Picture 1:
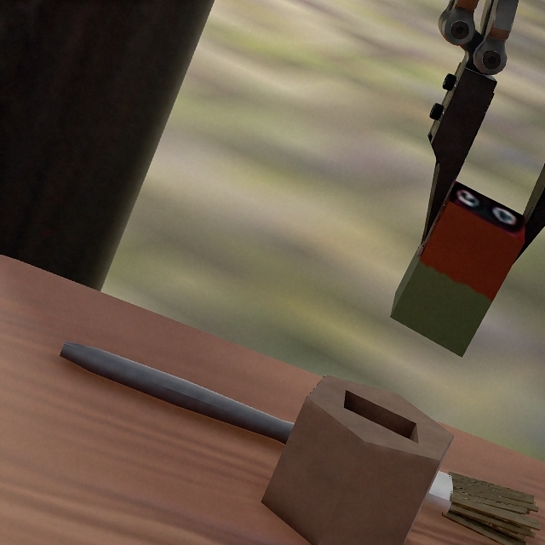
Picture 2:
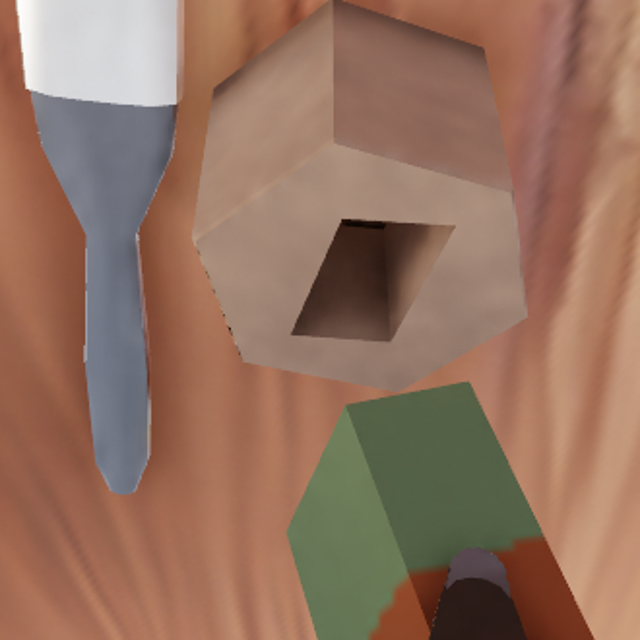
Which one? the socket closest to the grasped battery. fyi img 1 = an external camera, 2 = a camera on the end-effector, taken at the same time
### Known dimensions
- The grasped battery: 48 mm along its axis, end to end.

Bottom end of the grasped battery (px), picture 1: (428, 324)
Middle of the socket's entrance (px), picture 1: (381, 416)
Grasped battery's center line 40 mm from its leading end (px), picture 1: (478, 228)
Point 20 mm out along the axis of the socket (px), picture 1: (405, 363)
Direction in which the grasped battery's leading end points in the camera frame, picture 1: [-0.35, 0.77, 0.54]
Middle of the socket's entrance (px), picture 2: (370, 282)
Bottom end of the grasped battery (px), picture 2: (374, 458)
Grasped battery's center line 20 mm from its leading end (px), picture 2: (424, 590)
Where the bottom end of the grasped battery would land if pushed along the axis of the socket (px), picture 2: (367, 273)
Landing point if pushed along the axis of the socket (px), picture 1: (386, 417)

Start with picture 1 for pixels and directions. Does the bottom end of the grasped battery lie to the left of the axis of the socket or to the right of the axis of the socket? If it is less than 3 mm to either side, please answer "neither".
neither

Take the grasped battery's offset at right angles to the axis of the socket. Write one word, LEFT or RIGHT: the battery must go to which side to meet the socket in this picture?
LEFT

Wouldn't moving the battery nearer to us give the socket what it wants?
Yes

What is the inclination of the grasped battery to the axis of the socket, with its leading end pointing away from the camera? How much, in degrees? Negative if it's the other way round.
15

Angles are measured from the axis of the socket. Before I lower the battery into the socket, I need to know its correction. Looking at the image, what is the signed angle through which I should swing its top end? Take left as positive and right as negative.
3°

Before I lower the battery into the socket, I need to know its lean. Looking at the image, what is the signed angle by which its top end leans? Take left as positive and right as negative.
-3°
